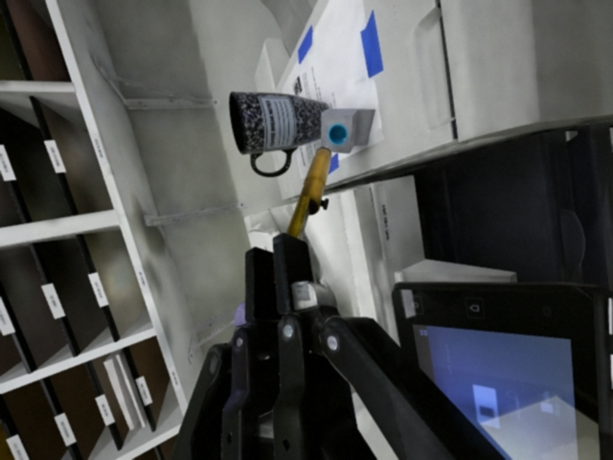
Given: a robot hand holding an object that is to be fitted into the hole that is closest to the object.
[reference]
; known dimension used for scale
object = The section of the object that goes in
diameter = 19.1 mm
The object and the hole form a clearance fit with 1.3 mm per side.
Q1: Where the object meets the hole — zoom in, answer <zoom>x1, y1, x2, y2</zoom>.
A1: <zoom>260, 90, 360, 190</zoom>
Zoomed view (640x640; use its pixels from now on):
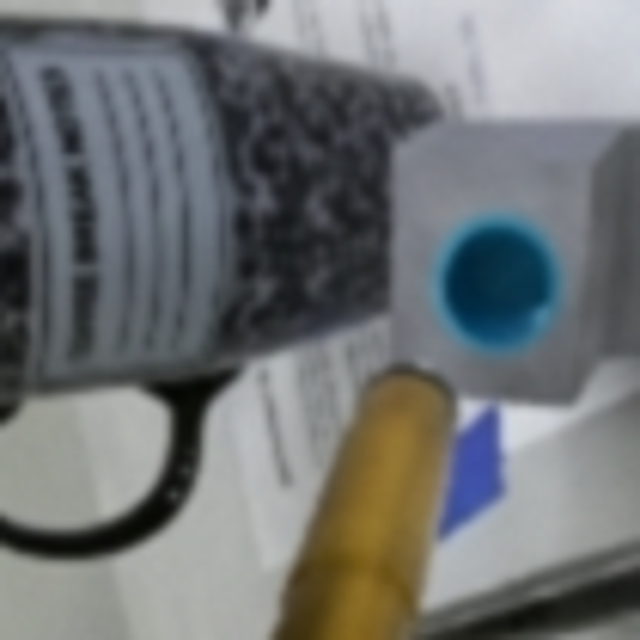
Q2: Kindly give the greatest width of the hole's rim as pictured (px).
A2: 118 px
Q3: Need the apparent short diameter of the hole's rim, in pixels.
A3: 107 px
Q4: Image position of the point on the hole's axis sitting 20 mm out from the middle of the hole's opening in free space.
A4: (470, 316)
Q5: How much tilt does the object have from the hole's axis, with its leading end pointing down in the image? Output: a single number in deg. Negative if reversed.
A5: -1
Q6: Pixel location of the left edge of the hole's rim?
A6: (443, 280)
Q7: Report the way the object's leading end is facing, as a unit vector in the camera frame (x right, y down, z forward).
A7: [0.18, -0.66, 0.73]
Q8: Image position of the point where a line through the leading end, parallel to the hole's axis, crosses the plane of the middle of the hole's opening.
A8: (457, 330)
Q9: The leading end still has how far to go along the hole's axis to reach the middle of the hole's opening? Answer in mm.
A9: Unclear from this far: about 18 to 48 mm. A closer look would settle it.
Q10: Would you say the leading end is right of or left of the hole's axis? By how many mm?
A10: Left, 7.3 mm
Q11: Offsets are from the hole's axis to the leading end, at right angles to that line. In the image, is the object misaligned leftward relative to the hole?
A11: Yes
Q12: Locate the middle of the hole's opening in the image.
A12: (497, 286)
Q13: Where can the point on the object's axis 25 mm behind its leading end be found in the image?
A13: (403, 428)
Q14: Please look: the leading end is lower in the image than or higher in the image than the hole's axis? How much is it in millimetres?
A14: Lower, 9.2 mm
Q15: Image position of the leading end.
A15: (419, 374)
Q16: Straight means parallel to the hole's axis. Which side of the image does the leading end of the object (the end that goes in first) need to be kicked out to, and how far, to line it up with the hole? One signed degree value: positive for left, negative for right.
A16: -11°
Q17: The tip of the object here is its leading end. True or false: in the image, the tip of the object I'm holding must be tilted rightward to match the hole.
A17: True
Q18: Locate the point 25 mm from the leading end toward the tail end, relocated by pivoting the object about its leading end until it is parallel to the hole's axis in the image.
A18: (378, 422)
